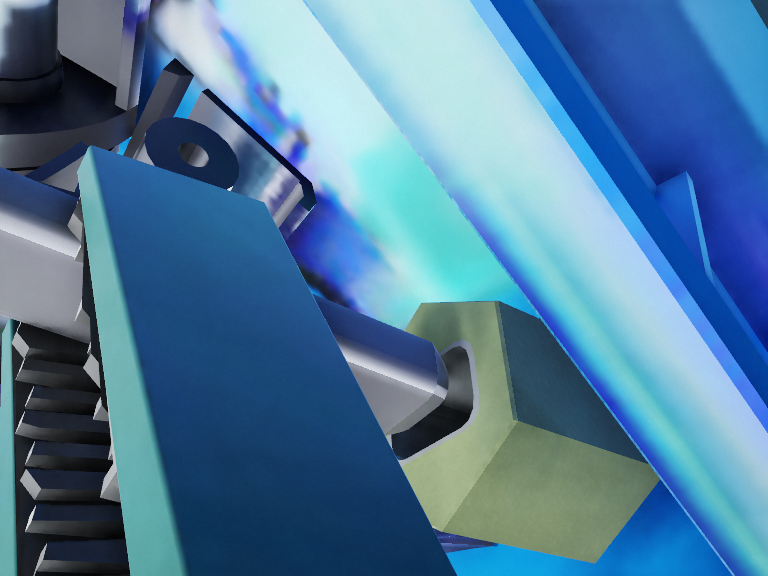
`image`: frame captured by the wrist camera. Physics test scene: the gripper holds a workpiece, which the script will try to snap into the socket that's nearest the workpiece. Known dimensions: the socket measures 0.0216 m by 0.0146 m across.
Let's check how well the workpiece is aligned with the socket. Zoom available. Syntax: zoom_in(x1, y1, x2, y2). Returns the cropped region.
zoom_in(350, 300, 590, 540)
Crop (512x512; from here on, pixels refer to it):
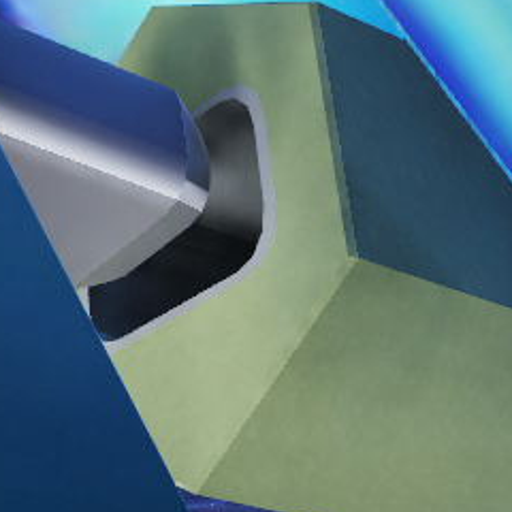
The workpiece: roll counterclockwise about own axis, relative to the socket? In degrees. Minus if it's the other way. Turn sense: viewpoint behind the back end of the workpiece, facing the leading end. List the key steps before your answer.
Across its leading end, its midline runs from (147, 158) to (157, 257)
Matched to the socket, that would run from (150, 156) to (153, 260)
So it's rolled about 5° counterclockwise
Answer: 5
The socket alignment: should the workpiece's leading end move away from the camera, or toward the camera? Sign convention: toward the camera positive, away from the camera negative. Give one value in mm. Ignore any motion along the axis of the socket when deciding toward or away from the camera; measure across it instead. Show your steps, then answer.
Leading end at (152, 206), socket at (168, 221)
Gap along the axis ≈ 3.1 mm
Pushed straight in, it lands at (182, 216)
Its miss has a component of 12.6 px toward the camera
Scale that way ≈ 7.49 px/mm
Offset = 12.6 / 7.49 = 1.7 mm
Answer: -1.7
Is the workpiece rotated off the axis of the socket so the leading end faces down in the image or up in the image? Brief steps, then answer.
Leading end at (152, 206)
10 mm back along its center line: (45, 167)
If it were straight, that would be at (46, 172)
The difference has a component of 4.3 px up in the image
At about 13.59 px/mm, that's 4.3 / 13.59 = 0.3 mm
Its back end leans asin(0.3 / 10) = 2° that way, so its leading end points down in the image
Answer: down
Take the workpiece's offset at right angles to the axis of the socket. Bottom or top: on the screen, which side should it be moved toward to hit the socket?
bottom
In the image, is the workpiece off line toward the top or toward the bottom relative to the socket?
Toward the top
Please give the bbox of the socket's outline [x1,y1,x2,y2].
[83, 81, 269, 355]
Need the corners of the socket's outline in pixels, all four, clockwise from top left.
(83, 195), (248, 81), (269, 253), (90, 355)
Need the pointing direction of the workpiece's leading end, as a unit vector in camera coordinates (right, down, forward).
[0.82, 0.36, 0.45]
